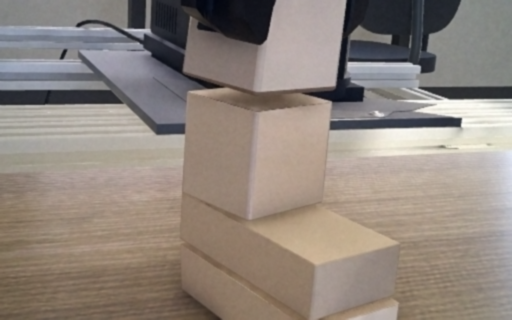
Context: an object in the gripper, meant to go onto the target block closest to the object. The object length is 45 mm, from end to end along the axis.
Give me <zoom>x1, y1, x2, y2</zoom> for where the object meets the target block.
<zoom>90, 0, 360, 270</zoom>
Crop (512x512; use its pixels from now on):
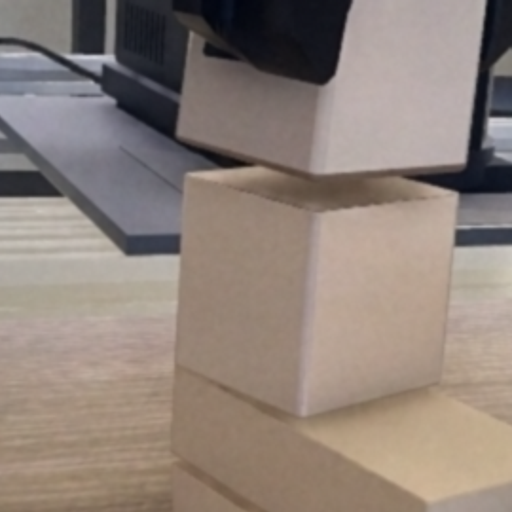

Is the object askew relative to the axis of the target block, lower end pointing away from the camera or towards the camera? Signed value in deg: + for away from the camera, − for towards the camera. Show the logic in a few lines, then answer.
Lower end at (319, 156)
10 mm back along its center line: (326, 87)
If it were straight, that would be at (324, 86)
The difference has a component of 0.1 px towards the camera
At about 0.91 px/mm, that's 0.1 / 0.91 = 0.1 mm
Its rear end leans asin(0.1 / 10) = 1° that way, so its lower end points away from the camera
Answer: 1

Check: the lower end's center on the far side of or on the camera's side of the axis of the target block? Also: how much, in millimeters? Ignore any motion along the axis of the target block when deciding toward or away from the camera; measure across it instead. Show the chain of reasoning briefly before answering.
Lower end at (319, 156), target block at (323, 182)
Gap along the axis ≈ 4.8 mm
Pushed straight on, it lands at (317, 189)
Its miss has a component of 7.2 px towards the camera
Scale that way ≈ 1.33 px/mm
Offset = 7.2 / 1.33 = 5.4 mm
Answer: 5.4 mm to the camera's side

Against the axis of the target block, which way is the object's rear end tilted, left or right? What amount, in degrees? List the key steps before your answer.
Lower end at (319, 156)
10 mm back along its center line: (326, 87)
If it were straight, that would be at (324, 86)
The difference has a component of 2.2 px right
At about 7.07 px/mm, that's 2.2 / 7.07 = 0.3 mm
Its rear end leans asin(0.3 / 10) = 2° that way, so its lower end points left
Answer: 2° right
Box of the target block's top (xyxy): [181, 158, 465, 212]
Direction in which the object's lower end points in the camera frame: [-0.10, 0.96, 0.28]
